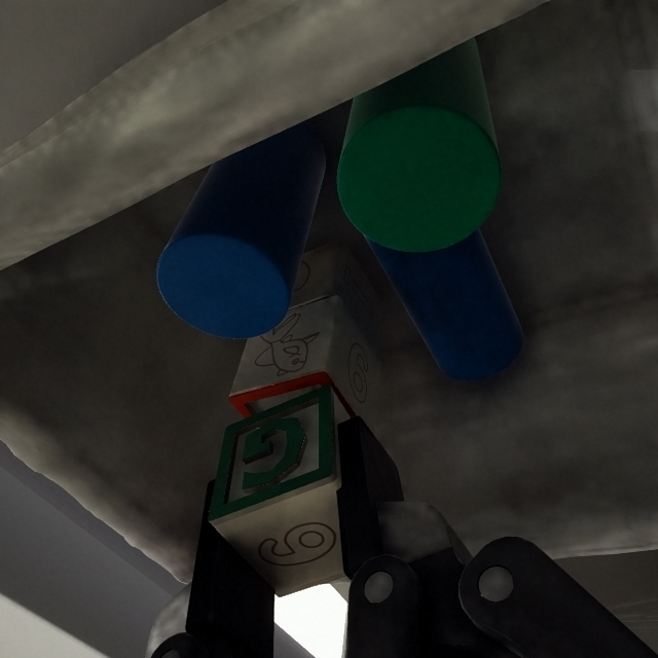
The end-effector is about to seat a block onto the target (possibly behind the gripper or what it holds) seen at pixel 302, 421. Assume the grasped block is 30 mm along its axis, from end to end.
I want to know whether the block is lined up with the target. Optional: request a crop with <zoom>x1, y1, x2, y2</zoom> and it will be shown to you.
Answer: <zoom>170, 310, 470, 610</zoom>
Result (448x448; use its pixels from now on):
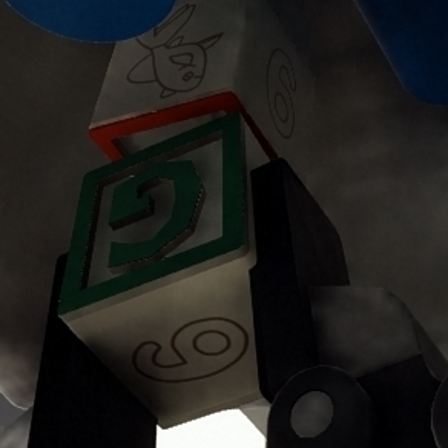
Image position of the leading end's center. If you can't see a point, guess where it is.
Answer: (202, 201)
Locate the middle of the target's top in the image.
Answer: (198, 166)
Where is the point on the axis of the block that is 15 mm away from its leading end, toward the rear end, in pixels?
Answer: (201, 267)
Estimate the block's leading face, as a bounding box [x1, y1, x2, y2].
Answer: [83, 108, 314, 282]
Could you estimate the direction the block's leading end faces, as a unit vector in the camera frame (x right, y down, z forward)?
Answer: [-0.02, -0.52, 0.85]
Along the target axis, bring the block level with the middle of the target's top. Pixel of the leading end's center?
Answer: (207, 171)
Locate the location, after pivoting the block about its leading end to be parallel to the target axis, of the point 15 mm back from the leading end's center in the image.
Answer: (188, 278)
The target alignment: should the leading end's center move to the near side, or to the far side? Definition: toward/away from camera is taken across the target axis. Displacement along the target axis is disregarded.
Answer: Near side
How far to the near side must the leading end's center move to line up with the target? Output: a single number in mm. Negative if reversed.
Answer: 1
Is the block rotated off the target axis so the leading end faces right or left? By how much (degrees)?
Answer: 6 degrees left
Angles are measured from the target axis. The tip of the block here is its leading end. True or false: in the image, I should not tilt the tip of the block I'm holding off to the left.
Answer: True
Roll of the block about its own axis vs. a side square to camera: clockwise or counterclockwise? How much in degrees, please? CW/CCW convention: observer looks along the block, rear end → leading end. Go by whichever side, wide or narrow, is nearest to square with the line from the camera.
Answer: 29 degrees counterclockwise
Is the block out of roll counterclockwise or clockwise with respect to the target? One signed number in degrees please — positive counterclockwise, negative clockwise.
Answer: 0
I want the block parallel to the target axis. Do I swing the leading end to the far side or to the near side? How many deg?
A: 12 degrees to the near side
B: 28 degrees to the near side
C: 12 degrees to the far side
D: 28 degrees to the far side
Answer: A
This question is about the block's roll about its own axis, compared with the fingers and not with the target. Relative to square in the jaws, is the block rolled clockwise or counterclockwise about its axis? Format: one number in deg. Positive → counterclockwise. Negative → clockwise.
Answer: -3
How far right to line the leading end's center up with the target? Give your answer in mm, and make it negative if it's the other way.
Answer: -2
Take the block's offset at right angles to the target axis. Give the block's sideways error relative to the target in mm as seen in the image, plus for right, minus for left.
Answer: +2 mm
